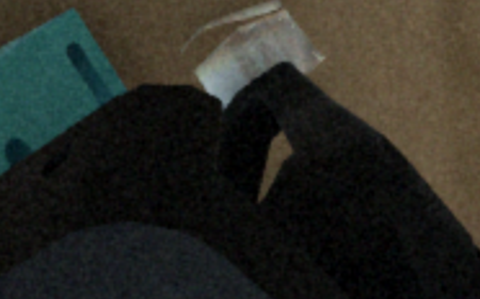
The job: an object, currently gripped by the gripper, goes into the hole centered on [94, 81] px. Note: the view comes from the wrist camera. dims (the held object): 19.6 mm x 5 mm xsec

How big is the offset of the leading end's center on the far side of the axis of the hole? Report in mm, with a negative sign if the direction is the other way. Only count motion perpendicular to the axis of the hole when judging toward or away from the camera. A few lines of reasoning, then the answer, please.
Leading end at (209, 94), hole at (94, 81)
Gap along the axis ≈ 30.2 mm
Pushed straight in, it lands at (104, 145)
Its miss has a component of 19.7 px closer to the camera
Scale that way ≈ 2.12 px/mm
Offset = 19.7 / 2.12 = 9.3 mm
Final answer: -9.3
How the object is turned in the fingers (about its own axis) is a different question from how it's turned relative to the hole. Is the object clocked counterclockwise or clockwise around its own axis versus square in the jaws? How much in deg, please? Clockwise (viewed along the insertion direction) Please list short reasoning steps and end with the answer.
Across its leading end, its midline runs from (193, 70) to (224, 117)
Square in the fingers, that would run from (194, 72) to (224, 115)
So it's rolled about 7° clockwise
Final answer: clockwise, 7°
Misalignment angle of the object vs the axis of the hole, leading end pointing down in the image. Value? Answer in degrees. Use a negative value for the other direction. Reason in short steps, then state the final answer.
Leading end at (209, 94)
20 mm back along its center line: (283, 49)
If it were straight, that would be at (285, 58)
The difference has a component of 7.4 px up in the image
At about 4.39 px/mm, that's 7.4 / 4.39 = 1.7 mm
Its tail end leans asin(1.7 / 20) = 5° that way, so its leading end points down in the image
Final answer: 5
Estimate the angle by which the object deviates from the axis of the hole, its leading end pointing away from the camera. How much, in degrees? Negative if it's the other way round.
-14
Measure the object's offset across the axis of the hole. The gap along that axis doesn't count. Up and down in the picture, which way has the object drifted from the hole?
Down
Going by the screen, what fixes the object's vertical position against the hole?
Bring it higher
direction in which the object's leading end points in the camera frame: [-0.85, 0.52, 0.01]
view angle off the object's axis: 82°
